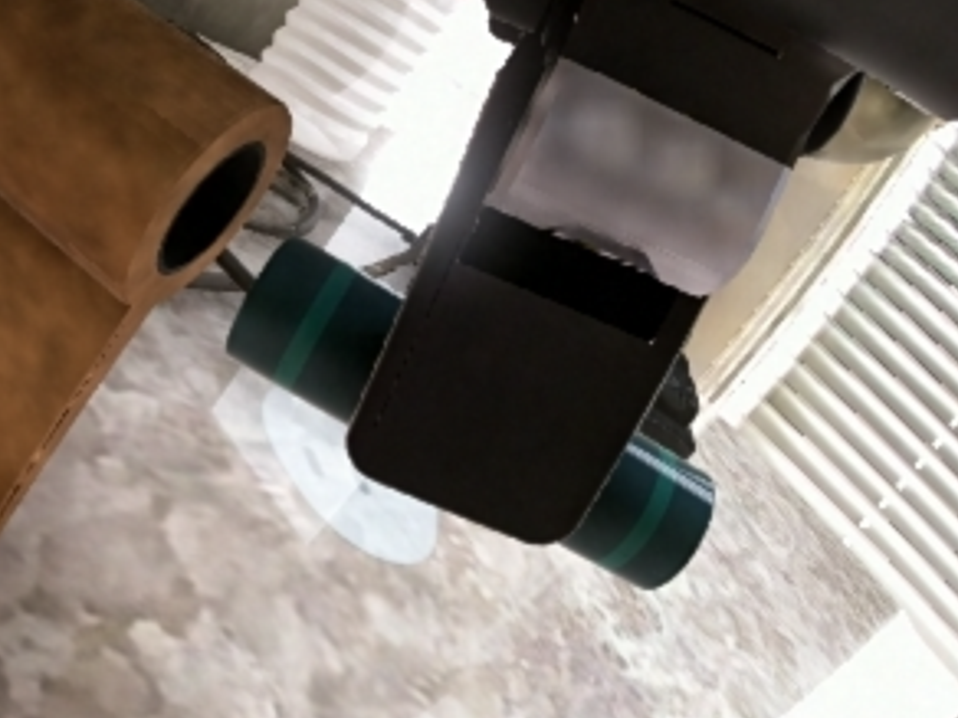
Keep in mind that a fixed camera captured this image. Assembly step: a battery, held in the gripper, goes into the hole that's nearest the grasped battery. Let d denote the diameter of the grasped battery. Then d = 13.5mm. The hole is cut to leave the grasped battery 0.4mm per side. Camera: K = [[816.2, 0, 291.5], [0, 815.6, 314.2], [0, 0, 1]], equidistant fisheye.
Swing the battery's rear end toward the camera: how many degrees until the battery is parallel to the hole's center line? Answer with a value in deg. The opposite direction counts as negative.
+4
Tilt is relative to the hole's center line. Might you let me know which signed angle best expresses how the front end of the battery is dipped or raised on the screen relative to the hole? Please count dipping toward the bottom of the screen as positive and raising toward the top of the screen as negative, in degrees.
+9°
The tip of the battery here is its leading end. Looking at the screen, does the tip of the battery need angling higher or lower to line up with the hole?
Higher
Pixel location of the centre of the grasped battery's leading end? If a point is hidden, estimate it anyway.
(254, 291)
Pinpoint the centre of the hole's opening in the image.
(212, 209)
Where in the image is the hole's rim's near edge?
(194, 192)
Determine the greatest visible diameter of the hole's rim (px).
148 px
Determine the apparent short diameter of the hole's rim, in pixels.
46 px
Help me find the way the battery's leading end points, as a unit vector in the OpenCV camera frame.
[-0.86, -0.50, 0.08]
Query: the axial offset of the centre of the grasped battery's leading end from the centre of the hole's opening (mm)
7.9 mm
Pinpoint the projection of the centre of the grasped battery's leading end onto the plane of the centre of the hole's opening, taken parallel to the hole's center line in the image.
(193, 242)
